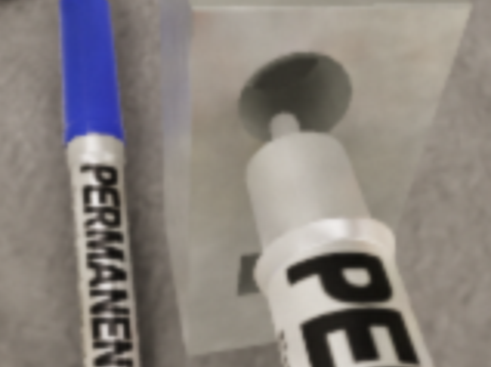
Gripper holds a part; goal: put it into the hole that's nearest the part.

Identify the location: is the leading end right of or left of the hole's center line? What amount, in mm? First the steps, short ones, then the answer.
Leading end at [281, 117], hole at [296, 102]
Gap along the axis ≈ 2.9 mm
Pushed straight in, it lands at [275, 102]
Its miss has a component of 19.2 px left
Scale that way ≈ 8.3 px/mm
Offset = 19.2 / 8.3 = 2.3 mm
Answer: 2.3 mm left

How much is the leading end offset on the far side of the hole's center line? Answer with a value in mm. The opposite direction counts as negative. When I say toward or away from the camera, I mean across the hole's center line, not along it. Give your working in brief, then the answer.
Leading end at [281, 117], hole at [296, 102]
Gap along the axis ≈ 2.9 mm
Pushed straight in, it lands at [275, 102]
Its miss has a component of 7.5 px toward the camera
Scale that way ≈ 6.41 px/mm
Offset = 7.5 / 6.41 = 1.2 mm
Answer: -1.2

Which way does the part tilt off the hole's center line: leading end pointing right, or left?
right

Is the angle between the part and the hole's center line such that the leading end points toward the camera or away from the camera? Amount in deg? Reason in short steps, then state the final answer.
If it were straight, the part would be seen about 41° from end-on
It's seen about 44° from end-on
Its back end leans 44 - 41 = 3° away from the camera, so its leading end points toward the camera
Answer: 3° toward
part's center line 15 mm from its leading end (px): [311, 215]
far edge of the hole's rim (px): [310, 142]
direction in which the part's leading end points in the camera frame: [-0.25, -0.76, 0.60]
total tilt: 4°
